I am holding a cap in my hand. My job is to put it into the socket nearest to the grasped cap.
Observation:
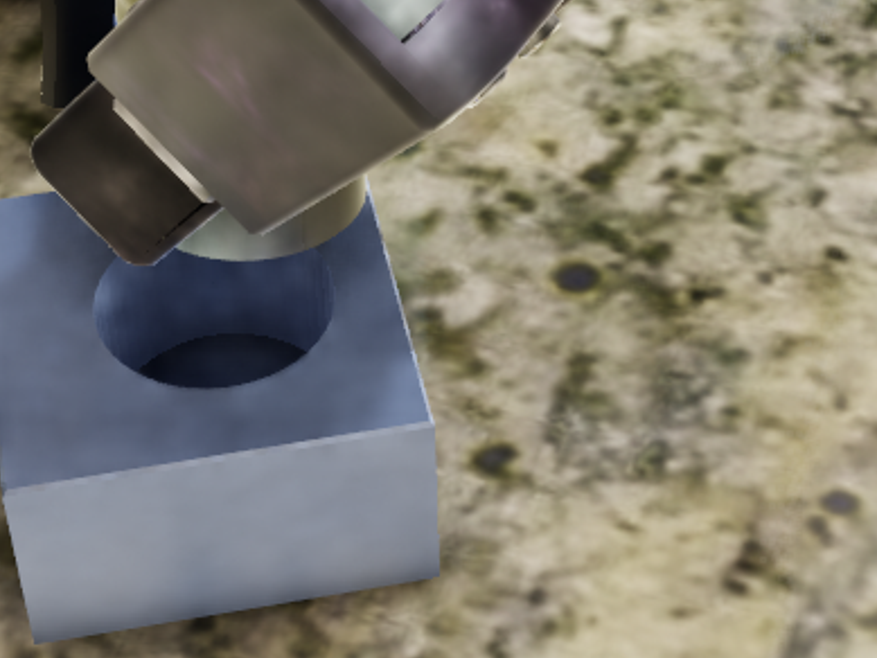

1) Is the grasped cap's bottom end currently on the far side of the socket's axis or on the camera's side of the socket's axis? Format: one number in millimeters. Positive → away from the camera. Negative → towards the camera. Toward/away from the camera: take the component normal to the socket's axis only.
11.7
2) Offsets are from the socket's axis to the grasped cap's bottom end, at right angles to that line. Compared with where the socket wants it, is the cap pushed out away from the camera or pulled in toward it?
Pushed out
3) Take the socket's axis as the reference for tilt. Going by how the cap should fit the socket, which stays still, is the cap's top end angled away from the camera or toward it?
The top end is angled 7.3 degrees away from the camera.
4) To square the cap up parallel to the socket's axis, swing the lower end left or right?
Right
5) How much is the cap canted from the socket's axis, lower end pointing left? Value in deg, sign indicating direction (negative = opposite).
2.7
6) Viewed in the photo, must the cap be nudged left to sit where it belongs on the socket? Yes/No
Yes
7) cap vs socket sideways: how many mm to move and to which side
5.9 mm, left
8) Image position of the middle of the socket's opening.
(214, 299)
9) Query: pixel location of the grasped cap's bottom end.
(248, 189)
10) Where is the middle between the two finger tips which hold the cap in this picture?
(159, 134)
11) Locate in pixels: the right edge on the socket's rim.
(335, 286)
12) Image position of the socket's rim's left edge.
(93, 312)
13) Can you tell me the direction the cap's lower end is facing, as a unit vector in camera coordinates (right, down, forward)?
[0.02, 0.77, 0.64]
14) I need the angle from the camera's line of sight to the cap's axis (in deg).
54.8°
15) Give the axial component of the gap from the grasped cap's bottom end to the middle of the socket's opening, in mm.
7.7 mm
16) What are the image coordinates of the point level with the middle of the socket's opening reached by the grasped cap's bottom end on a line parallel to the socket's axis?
(252, 232)
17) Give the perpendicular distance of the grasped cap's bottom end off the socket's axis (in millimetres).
13.1 mm
